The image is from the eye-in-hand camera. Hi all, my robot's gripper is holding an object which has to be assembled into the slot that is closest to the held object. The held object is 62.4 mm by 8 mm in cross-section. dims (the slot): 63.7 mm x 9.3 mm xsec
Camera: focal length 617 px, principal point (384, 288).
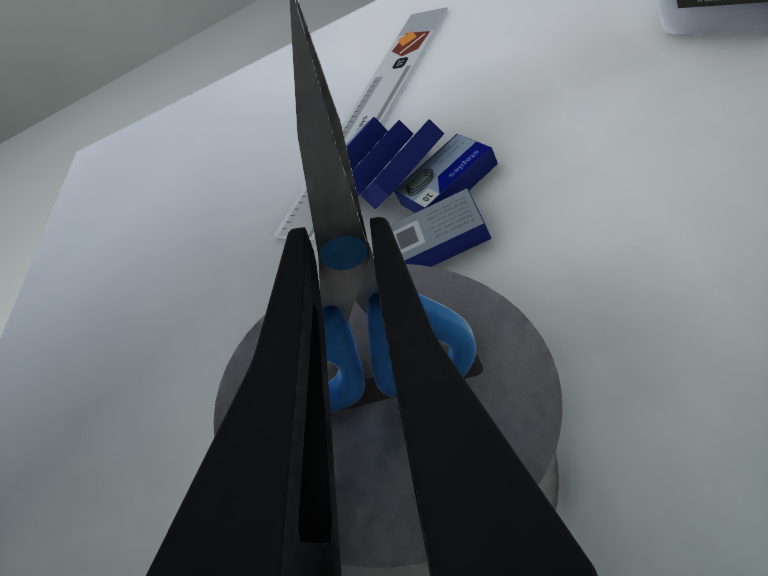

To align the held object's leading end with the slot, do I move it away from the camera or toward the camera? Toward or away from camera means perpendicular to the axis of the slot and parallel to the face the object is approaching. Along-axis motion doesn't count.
Away
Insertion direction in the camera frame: [0.09, 0.67, 0.74]
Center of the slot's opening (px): (384, 386)

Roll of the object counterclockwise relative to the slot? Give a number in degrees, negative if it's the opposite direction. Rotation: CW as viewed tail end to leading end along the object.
-5

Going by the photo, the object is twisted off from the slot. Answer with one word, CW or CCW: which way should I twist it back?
CCW
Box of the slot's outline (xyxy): [284, 353, 482, 422]

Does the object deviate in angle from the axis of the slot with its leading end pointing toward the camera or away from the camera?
Away

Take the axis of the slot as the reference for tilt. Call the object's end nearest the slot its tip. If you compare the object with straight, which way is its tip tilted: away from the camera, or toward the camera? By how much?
Away from the camera, 7 degrees
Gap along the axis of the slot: 1.5 mm
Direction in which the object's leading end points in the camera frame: [0.08, 0.57, 0.81]
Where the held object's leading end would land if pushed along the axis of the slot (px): (373, 397)
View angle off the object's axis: 26°
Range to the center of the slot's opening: 19.7 cm
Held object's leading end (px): (373, 395)
